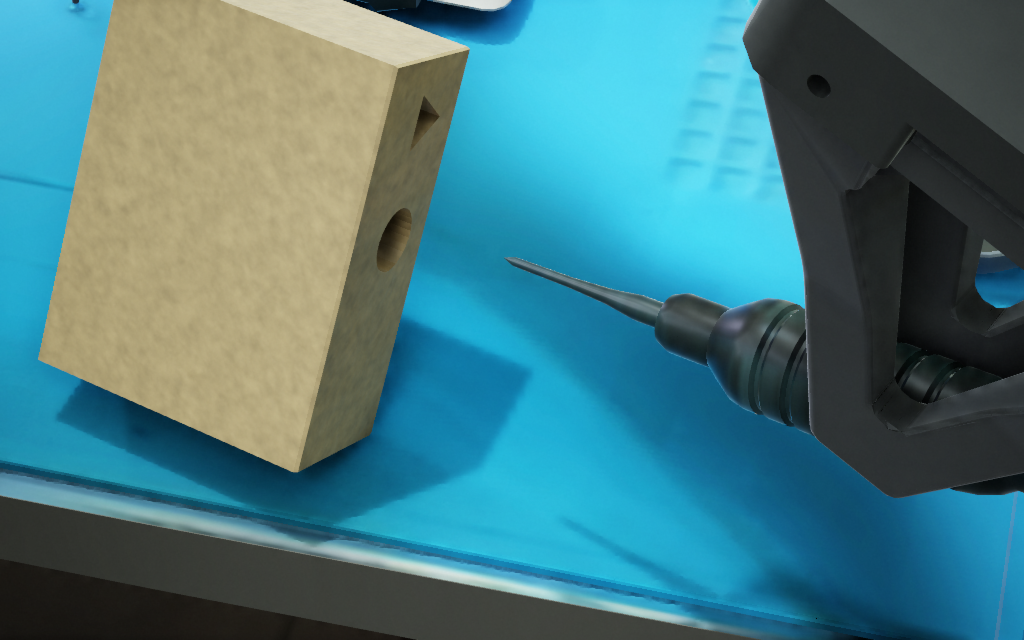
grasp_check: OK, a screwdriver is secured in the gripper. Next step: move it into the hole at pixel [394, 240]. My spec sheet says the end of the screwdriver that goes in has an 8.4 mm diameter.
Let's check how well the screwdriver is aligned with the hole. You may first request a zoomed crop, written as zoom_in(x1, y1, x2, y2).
zoom_in(280, 0, 760, 480)
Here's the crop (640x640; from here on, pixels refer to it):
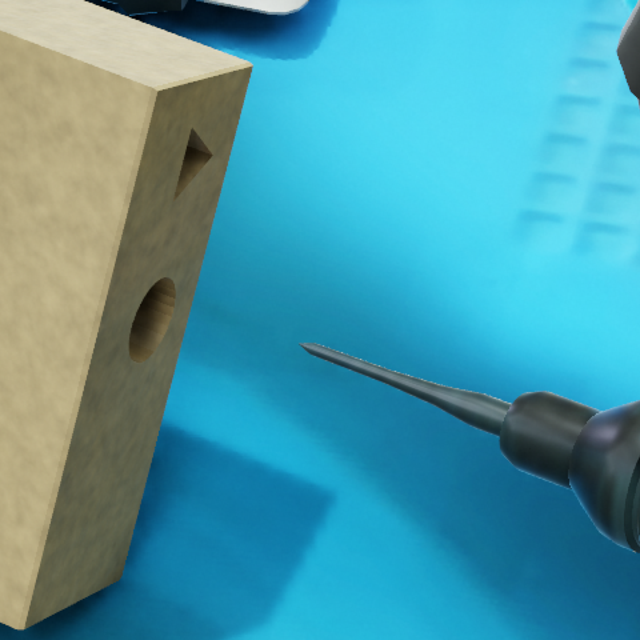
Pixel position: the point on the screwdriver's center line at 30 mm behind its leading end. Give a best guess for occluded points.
[540, 433]
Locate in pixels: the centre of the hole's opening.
[152, 320]
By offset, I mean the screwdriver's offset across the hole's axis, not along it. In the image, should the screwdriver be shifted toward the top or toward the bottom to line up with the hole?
Toward the bottom
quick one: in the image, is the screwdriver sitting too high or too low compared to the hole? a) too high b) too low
a
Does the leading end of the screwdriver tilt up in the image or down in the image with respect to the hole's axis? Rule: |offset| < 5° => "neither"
neither
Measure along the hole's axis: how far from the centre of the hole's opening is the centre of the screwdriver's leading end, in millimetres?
19.8 mm
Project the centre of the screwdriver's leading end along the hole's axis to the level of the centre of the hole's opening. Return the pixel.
[135, 278]
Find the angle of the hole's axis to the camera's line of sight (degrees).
68°
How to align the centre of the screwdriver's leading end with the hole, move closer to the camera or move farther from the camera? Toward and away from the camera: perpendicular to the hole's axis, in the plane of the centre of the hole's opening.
Farther
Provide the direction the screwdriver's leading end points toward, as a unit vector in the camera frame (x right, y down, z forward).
[-0.81, -0.31, 0.49]
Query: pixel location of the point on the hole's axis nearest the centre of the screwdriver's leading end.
[312, 384]
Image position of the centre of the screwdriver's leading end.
[298, 343]
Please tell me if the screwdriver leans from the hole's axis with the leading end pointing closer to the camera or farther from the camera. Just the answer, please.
Farther
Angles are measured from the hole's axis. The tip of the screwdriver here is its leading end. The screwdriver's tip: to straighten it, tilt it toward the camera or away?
Toward, by 10°.
